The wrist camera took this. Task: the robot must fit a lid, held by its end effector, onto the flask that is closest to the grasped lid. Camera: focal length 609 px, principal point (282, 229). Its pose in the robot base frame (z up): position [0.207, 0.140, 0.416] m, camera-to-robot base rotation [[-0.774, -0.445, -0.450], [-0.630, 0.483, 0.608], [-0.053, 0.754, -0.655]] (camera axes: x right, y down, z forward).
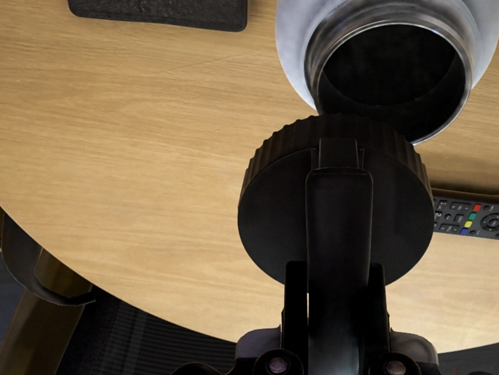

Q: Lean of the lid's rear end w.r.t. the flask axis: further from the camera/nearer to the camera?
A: Nearer
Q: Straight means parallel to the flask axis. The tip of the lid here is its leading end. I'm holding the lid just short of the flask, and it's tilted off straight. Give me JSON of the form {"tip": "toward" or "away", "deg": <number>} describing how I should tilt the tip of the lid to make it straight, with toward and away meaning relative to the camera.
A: {"tip": "toward", "deg": 9}
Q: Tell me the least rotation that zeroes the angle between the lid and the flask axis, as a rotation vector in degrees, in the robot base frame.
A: [-6, -6, 0]
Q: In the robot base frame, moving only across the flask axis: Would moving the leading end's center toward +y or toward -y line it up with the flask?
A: -y
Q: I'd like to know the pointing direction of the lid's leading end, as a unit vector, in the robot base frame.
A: [-0.11, 0.11, -0.99]
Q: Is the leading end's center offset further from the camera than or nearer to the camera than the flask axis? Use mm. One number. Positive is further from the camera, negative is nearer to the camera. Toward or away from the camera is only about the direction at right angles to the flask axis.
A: 23.9
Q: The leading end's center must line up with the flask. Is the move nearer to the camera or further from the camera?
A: Nearer
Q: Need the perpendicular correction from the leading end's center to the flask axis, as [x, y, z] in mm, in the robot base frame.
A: [2.2, -32.7, 0.0]
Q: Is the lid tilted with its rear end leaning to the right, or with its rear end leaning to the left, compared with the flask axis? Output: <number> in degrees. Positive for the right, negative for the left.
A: 0
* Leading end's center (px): (334, 193)
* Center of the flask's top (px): (391, 90)
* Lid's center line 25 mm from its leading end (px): (334, 237)
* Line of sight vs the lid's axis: 37°
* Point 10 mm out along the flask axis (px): (393, 107)
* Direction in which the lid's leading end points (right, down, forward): [0.07, -0.64, 0.76]
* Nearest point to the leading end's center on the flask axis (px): (396, 140)
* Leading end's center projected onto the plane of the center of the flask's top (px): (334, 144)
